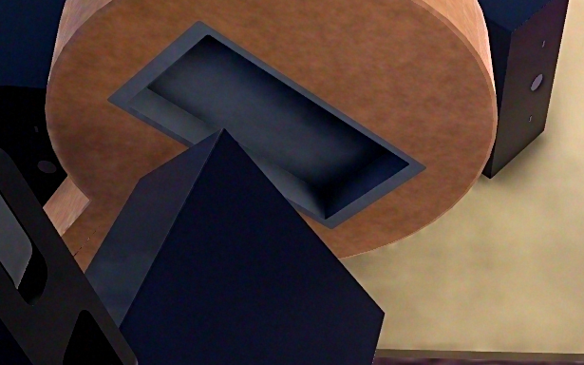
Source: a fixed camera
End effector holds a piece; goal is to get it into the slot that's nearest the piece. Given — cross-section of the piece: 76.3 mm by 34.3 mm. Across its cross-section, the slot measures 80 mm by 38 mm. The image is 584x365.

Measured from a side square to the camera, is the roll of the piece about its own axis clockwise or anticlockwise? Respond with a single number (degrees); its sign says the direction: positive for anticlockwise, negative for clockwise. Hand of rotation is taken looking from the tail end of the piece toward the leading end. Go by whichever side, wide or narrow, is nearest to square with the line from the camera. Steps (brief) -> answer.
Across its leading end, its midline runs from x=180, y=153 to x=341, y=334
Square to the camera, that would run from x=144, y=198 to x=383, y=295
So it's rolled about 33° clockwise
Final answer: -33

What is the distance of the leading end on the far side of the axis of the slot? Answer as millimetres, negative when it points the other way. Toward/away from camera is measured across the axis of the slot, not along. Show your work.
Leading end at x=263, y=246, slot at x=271, y=134
Gap along the axis ≈ 27.7 mm
Pushed straight in, it lands at x=266, y=175
Its miss has a component of 40.4 px further from the camera
Scale that way ≈ 2.16 px/mm
Offset = 40.4 / 2.16 = 18.7 mm
Final answer: 18.7

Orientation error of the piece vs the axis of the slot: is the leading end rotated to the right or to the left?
Right

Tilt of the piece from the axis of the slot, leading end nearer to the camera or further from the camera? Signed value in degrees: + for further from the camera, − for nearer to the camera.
15

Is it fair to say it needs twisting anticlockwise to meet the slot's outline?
Yes

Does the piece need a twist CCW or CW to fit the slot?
It needs a 7° twist CCW.

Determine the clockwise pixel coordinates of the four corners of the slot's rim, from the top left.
x=125, y=104, x=207, y=33, x=410, y=164, x=325, y=220

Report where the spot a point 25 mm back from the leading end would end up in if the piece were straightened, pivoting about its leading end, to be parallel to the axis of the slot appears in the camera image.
x=261, y=317
